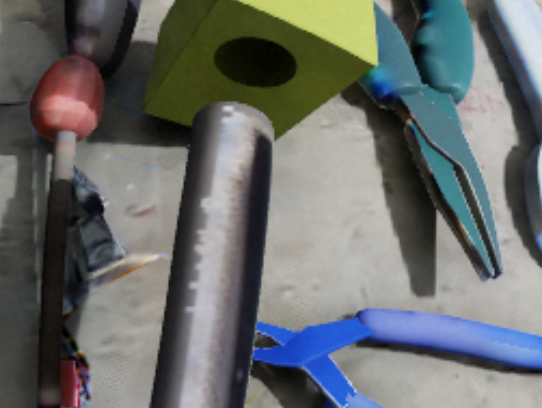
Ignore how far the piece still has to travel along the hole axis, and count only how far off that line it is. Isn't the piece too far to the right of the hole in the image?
No

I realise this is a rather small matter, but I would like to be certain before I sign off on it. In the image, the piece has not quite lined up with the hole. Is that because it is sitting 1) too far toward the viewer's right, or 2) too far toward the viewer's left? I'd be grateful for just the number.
2

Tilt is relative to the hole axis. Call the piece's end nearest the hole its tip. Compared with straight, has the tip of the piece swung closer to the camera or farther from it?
farther
